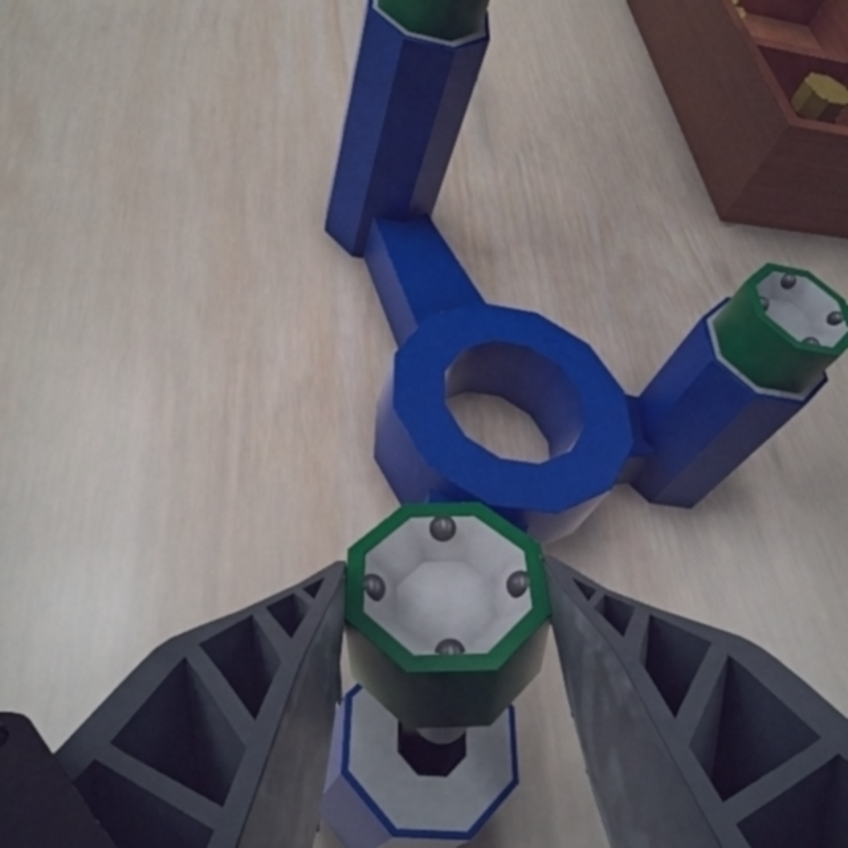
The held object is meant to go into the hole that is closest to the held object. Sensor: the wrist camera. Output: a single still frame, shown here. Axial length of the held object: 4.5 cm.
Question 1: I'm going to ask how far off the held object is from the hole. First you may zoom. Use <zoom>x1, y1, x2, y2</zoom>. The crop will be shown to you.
<zoom>310, 588, 570, 848</zoom>
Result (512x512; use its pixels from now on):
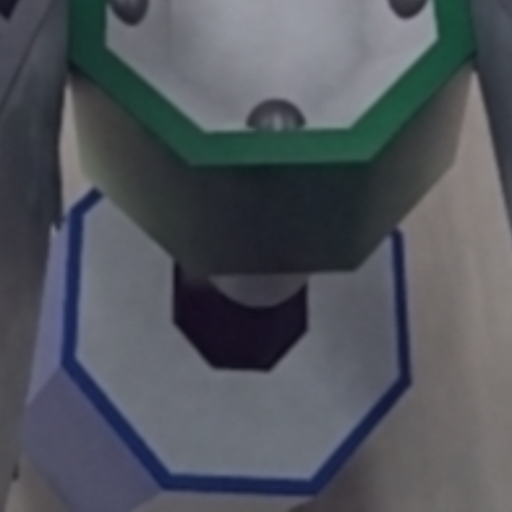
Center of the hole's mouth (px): [240, 295]
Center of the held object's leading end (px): [258, 257]
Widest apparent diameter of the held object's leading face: 110 px
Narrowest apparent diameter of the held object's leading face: 105 px
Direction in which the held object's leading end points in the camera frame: [0.00, 0.72, 0.69]
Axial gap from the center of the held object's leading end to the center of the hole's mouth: 12.3 mm
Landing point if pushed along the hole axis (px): [226, 288]
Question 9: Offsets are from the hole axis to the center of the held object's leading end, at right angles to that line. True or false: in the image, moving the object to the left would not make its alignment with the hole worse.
False
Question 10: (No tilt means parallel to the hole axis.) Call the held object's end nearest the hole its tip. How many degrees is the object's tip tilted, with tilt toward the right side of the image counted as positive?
14°
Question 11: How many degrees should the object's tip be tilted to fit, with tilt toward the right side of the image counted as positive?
-14°
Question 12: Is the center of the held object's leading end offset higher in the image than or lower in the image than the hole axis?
Higher
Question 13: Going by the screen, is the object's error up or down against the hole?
The error is up on the screen.
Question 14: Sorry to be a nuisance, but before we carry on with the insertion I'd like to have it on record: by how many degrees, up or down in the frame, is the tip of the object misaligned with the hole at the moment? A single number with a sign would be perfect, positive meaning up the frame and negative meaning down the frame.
-12°
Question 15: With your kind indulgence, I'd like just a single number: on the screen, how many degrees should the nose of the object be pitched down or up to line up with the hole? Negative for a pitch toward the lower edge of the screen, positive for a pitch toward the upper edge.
+12°
